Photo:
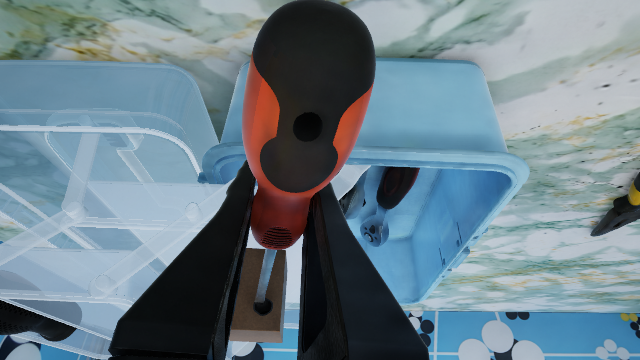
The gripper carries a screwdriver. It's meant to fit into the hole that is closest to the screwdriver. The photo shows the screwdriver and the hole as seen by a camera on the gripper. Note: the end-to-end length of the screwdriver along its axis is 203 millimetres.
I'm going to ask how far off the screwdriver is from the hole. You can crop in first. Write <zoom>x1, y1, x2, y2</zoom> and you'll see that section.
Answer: <zoom>210, 260, 310, 360</zoom>
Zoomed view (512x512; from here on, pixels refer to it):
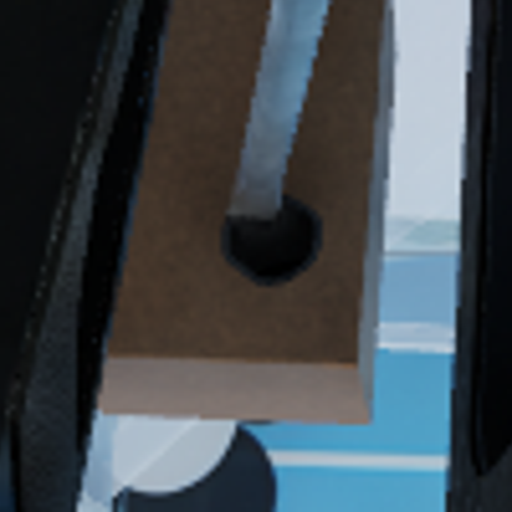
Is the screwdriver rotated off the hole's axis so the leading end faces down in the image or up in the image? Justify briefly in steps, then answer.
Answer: Leading end at [248, 224]
50 mm back along its center line: [282, 73]
If it were straight, that would be at [205, 103]
The difference has a component of 33.0 px up in the image
At about 9.95 px/mm, that's 33.0 / 9.95 = 3.3 mm
Its rear end leans asin(3.3 / 50) = 4° that way, so its leading end points down in the image
Answer: Down
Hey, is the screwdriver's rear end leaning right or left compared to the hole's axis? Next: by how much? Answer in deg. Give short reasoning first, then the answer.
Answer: Leading end at [248, 224]
50 mm back along its center line: [282, 73]
If it were straight, that would be at [205, 103]
The difference has a component of 74.3 px right
At about 10.13 px/mm, that's 74.3 / 10.13 = 7.3 mm
Its rear end leans asin(7.3 / 50) = 8° that way, so its leading end points left
Answer: Right, 8°
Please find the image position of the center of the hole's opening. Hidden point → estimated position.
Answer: [272, 236]
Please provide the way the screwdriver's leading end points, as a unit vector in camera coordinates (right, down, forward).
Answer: [-0.19, 0.55, 0.81]
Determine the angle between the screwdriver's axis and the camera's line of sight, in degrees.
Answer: 17°
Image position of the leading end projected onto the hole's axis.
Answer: [270, 231]
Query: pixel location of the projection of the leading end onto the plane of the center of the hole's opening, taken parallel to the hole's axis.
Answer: [250, 229]
